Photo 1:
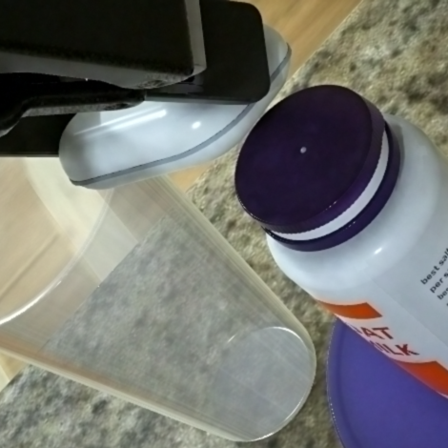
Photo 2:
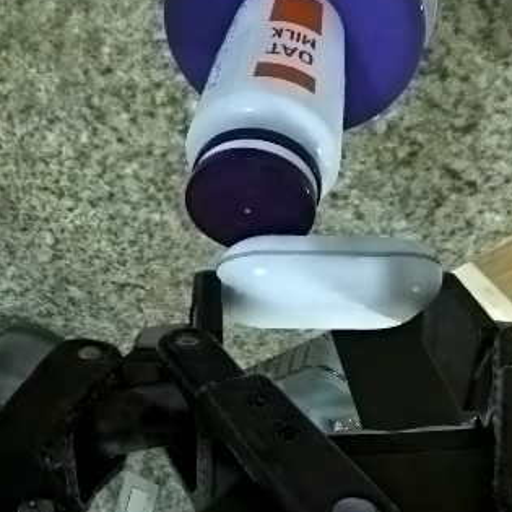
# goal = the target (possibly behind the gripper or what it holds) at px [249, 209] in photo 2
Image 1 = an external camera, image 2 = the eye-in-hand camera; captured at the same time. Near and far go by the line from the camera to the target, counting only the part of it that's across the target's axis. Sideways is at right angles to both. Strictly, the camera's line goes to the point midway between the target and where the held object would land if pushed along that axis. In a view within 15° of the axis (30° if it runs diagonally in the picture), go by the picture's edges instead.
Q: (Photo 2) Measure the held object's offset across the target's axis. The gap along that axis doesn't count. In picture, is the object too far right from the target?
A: Yes
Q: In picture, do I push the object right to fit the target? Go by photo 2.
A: No
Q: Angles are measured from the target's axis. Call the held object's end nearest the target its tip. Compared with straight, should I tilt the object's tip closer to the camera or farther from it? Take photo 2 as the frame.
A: Farther from the camera.
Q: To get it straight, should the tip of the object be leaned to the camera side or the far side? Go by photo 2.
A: Lean it 23° to the far side.
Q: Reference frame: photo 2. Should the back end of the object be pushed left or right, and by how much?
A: Left, 9°
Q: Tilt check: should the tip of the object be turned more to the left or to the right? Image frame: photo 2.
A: right
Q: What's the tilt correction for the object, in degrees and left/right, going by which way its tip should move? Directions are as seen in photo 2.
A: 9° right
